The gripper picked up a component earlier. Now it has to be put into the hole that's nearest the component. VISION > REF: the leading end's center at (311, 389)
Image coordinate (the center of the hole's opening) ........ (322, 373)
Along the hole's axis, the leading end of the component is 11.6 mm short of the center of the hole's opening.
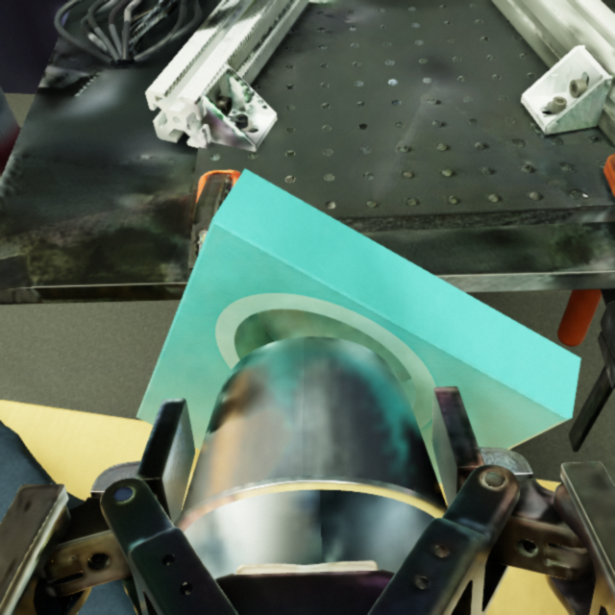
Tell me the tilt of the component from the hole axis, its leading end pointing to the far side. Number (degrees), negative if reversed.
10
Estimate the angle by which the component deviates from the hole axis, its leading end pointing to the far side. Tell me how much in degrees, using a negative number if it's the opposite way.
10
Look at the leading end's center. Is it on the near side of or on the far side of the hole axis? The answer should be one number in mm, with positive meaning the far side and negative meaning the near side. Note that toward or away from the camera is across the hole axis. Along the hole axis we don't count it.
-7.2
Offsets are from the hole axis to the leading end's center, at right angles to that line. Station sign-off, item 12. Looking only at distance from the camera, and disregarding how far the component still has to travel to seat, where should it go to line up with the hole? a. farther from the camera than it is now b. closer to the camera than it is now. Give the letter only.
a
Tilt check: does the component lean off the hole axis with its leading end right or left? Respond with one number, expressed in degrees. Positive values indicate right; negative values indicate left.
-20
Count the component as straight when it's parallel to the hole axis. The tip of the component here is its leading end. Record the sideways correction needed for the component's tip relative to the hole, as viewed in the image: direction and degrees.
Right, 20°
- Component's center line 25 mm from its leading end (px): (312, 455)
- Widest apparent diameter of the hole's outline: 193 px
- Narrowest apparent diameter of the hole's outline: 98 px
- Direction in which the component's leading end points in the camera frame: [-0.01, -0.73, 0.69]
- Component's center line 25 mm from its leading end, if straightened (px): (283, 455)
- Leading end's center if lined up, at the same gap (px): (310, 400)
